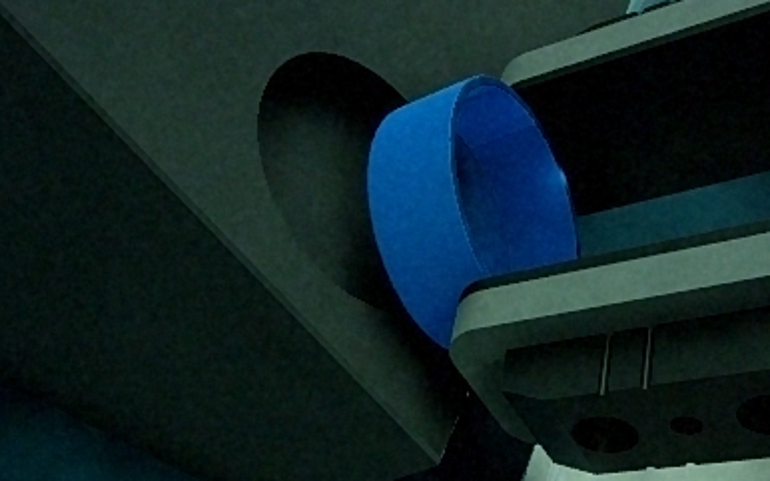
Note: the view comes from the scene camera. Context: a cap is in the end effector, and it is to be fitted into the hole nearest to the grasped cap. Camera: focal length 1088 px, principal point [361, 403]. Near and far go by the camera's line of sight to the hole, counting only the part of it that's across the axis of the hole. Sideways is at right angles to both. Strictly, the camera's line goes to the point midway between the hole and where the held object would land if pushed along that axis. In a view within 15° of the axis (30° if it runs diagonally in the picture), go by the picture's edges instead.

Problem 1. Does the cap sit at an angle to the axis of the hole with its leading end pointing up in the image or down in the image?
Up
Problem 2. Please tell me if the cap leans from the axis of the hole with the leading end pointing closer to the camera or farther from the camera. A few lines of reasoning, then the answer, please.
Leading end at [441, 231]
10 mm back along its center line: [516, 206]
If it were straight, that would be at [506, 196]
The difference has a component of 5.1 px farther from the camera
At about 4.76 px/mm, that's 5.1 / 4.76 = 1.1 mm
Its back end leans asin(1.1 / 10) = 6° that way, so its leading end points closer to the camera
=> Closer
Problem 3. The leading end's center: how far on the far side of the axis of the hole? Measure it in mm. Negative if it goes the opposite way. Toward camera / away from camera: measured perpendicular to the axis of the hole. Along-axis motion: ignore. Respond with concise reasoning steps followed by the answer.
Leading end at [441, 231], hole at [368, 180]
Gap along the axis ≈ 3.7 mm
Pushed straight in, it lands at [419, 243]
Its miss has a component of 14.2 px farther from the camera
Scale that way ≈ 5.08 px/mm
Offset = 14.2 / 5.08 = 2.8 mm
=> +2.8
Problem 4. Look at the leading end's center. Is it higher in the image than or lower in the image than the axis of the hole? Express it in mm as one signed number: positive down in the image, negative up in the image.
+9.4
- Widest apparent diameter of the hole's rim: 284 px
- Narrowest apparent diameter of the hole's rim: 170 px
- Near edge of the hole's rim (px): [285, 223]
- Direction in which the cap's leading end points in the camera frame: [-0.80, 0.19, 0.57]
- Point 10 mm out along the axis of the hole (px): [429, 142]
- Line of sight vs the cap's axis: 62°
